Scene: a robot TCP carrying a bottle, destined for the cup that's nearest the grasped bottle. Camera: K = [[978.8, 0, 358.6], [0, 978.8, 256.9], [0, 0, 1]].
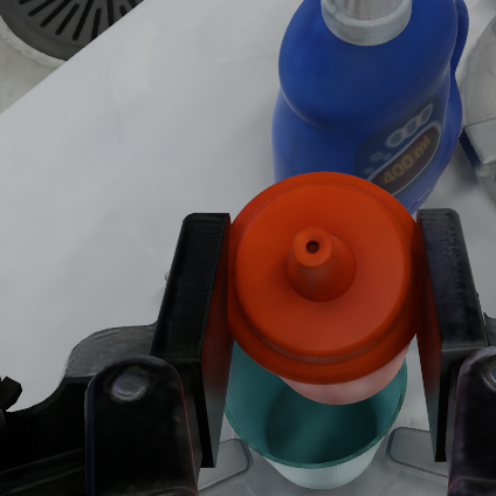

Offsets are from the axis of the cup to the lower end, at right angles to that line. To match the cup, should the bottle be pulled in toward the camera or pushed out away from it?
Pulled in

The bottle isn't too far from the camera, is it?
Yes, it is.

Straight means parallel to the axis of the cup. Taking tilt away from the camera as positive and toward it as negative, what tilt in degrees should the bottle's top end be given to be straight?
+12°

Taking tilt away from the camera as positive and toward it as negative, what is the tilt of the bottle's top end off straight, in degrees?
-12°

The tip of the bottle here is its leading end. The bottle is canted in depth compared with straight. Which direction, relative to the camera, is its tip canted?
Away from the camera

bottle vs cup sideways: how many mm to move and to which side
8 mm, left

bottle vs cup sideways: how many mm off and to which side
8 mm, right

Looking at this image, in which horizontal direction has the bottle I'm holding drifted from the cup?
To the right.

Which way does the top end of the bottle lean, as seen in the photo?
Left
